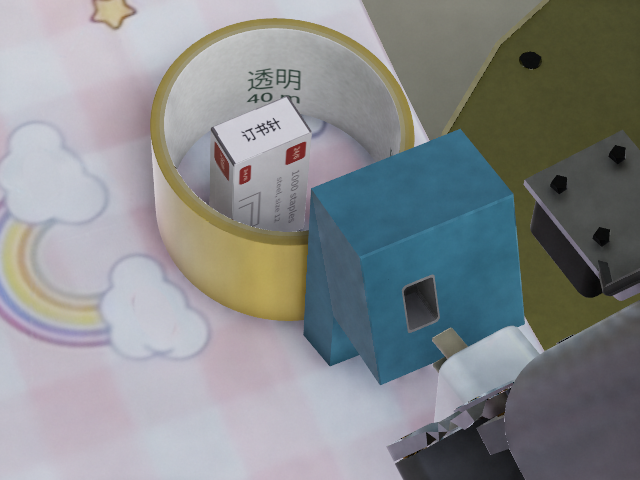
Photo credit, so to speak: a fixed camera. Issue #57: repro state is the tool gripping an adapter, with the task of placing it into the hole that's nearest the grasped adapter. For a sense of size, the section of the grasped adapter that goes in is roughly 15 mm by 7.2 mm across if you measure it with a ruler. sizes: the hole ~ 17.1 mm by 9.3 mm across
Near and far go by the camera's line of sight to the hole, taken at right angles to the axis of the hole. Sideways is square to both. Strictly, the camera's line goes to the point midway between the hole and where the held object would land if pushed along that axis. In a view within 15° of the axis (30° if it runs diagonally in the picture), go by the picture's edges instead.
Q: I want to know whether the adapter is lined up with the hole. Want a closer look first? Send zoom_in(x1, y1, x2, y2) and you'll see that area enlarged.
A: zoom_in(370, 250, 540, 420)
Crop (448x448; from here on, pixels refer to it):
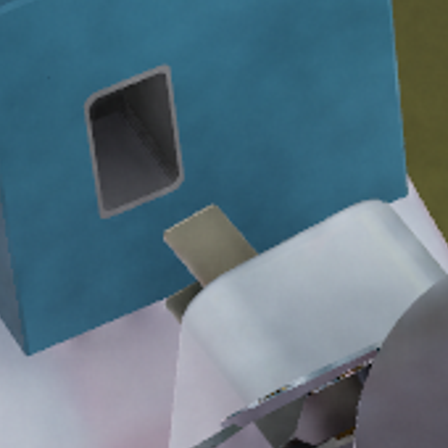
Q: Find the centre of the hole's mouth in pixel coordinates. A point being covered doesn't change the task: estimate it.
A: (134, 142)
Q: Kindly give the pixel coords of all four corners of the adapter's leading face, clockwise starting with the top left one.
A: (160, 229), (215, 199), (213, 272), (159, 302)
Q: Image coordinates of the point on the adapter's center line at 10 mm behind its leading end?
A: (239, 318)
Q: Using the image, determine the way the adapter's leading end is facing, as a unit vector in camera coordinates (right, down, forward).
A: [-0.53, -0.69, 0.50]
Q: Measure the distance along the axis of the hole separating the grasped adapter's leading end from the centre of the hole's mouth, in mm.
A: 12
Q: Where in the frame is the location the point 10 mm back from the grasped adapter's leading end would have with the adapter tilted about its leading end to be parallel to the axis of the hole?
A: (229, 310)
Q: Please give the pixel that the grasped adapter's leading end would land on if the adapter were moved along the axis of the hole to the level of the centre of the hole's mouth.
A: (135, 179)
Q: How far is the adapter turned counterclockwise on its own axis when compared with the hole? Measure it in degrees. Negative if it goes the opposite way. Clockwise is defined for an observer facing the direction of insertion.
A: +1
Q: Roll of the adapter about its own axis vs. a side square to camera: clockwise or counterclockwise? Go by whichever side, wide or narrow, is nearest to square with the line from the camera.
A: Clockwise
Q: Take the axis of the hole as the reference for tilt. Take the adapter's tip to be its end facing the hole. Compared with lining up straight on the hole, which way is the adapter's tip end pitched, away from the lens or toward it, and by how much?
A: Toward the lens, 14°
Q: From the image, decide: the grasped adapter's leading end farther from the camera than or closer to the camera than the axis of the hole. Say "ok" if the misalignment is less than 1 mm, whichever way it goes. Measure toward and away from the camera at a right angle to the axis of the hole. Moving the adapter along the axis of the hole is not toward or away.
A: Farther
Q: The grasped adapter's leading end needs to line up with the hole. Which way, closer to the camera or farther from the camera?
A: Closer
